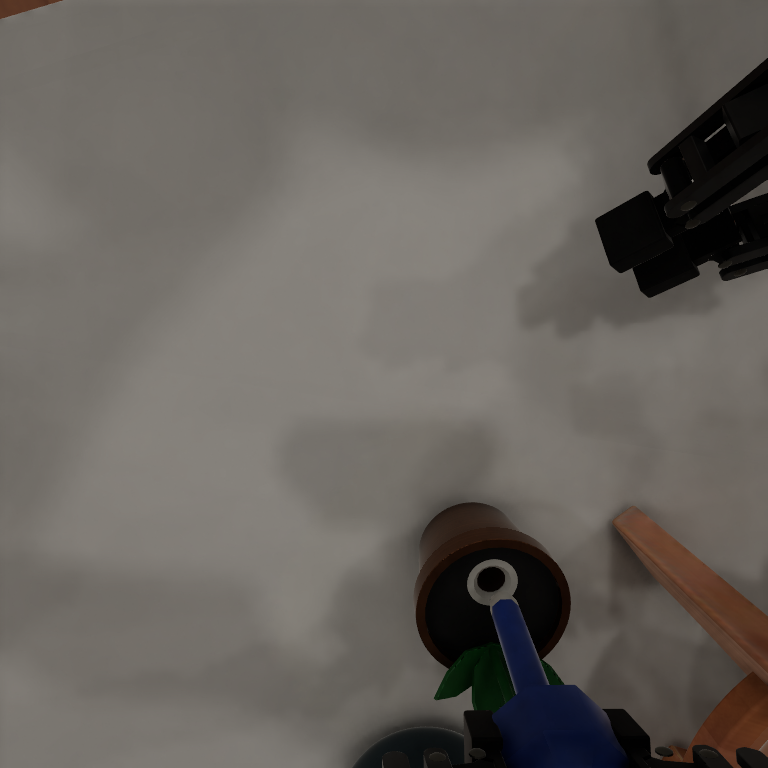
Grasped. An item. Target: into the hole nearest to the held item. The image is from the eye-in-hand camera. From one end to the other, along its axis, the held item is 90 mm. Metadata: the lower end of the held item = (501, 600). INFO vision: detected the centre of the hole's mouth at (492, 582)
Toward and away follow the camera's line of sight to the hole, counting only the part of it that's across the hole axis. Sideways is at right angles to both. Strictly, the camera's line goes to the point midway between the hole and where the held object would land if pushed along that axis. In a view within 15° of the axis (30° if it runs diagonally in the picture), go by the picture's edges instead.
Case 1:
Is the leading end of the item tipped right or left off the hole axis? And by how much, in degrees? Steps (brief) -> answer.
Leading end at (501, 600)
50 mm back along its center line: (533, 693)
If it were straight, that would be at (542, 693)
The difference has a component of 7.5 px left
At about 3.26 px/mm, that's 7.5 / 3.26 = 2.3 mm
Its tail end leans asin(2.3 / 50) = 3° that way, so its leading end points right
=> Right, 3°

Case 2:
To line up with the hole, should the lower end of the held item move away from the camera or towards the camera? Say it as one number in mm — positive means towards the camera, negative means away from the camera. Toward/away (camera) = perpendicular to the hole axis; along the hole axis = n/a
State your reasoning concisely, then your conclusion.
Leading end at (501, 600), hole at (492, 582)
Gap along the axis ≈ 24.2 mm
Pushed straight in, it lands at (487, 568)
Its miss has a component of 15.1 px towards the camera
Scale that way ≈ 2.09 px/mm
Offset = 15.1 / 2.09 = 7.2 mm
=> -7.2
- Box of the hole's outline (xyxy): [475, 566, 509, 598]
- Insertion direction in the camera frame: [-0.06, -0.22, 0.97]
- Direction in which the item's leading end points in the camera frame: [-0.01, -0.22, 0.97]
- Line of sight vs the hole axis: 33°
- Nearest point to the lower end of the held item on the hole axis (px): (506, 616)
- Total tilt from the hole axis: 3°
